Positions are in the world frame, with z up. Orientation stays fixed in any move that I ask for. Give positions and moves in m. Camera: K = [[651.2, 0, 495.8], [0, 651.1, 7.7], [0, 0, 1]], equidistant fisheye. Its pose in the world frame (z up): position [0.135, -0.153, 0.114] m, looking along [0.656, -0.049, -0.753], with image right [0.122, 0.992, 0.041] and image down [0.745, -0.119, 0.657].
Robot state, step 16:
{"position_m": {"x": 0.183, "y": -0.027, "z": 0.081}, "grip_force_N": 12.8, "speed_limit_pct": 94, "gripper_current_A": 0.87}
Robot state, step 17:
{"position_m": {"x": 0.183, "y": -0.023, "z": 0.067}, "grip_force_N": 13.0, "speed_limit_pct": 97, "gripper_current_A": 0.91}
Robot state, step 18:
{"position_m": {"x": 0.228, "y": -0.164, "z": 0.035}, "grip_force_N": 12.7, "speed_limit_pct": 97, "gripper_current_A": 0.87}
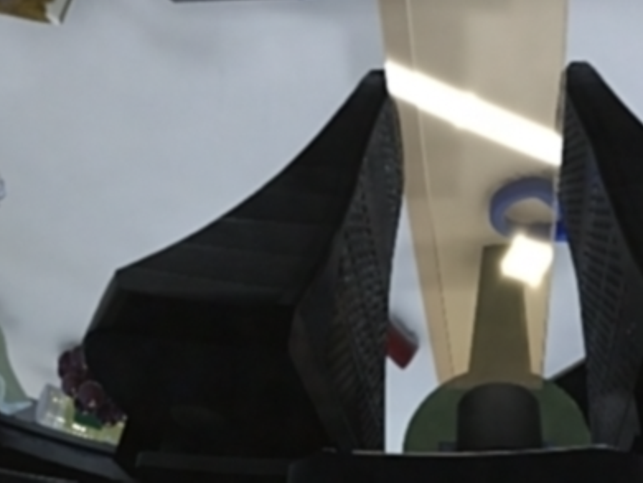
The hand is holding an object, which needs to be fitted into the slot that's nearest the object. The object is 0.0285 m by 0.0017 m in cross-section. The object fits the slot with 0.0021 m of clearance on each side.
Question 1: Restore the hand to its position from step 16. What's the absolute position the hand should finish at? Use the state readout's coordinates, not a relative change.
{"x": 0.183, "y": -0.027, "z": 0.081}
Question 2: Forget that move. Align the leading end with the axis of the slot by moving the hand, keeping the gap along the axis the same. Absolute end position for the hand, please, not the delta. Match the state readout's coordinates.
{"x": 0.228, "y": -0.167, "z": 0.049}
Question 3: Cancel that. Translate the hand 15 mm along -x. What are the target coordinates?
{"x": 0.213, "y": -0.164, "z": 0.035}
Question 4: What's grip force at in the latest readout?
12.7 N
